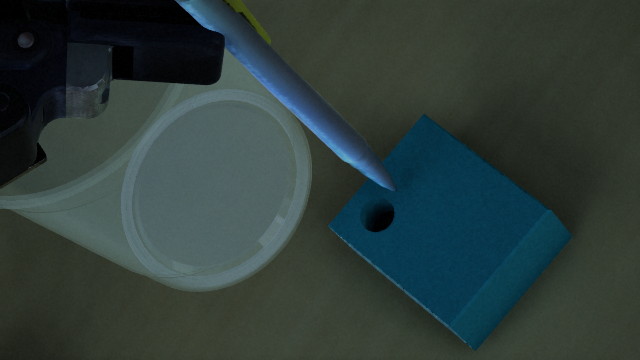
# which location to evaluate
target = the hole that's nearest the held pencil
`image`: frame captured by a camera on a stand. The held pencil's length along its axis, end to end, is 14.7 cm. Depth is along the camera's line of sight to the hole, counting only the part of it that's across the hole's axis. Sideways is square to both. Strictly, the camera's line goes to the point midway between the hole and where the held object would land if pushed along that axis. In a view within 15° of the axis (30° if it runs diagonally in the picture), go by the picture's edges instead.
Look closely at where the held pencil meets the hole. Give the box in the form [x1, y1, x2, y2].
[350, 110, 480, 240]
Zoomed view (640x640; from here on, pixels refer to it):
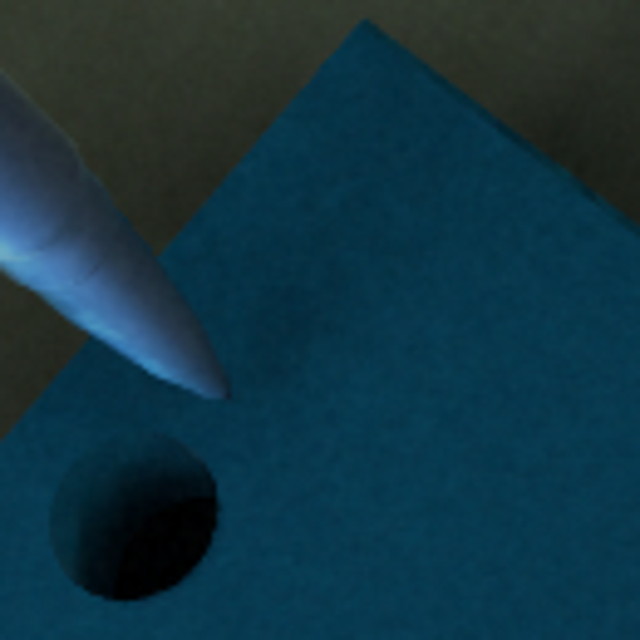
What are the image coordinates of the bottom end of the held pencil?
x=225, y=395
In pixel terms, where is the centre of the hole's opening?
x=133, y=515
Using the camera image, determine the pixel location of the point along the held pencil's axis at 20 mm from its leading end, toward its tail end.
x=93, y=265
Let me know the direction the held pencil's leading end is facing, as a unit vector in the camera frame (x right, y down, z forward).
[0.40, 0.37, 0.84]
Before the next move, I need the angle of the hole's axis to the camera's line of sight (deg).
30.2
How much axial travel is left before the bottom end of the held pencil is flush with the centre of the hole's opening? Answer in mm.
1.3 mm
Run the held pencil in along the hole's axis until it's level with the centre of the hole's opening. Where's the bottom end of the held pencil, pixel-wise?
x=233, y=403
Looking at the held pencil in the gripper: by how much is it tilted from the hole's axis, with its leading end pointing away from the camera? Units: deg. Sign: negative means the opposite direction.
-0.9
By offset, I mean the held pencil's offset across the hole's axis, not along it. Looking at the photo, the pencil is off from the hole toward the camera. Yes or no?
No
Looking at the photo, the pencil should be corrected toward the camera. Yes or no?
Yes
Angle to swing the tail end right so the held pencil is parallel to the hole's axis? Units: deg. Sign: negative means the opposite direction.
+0.8
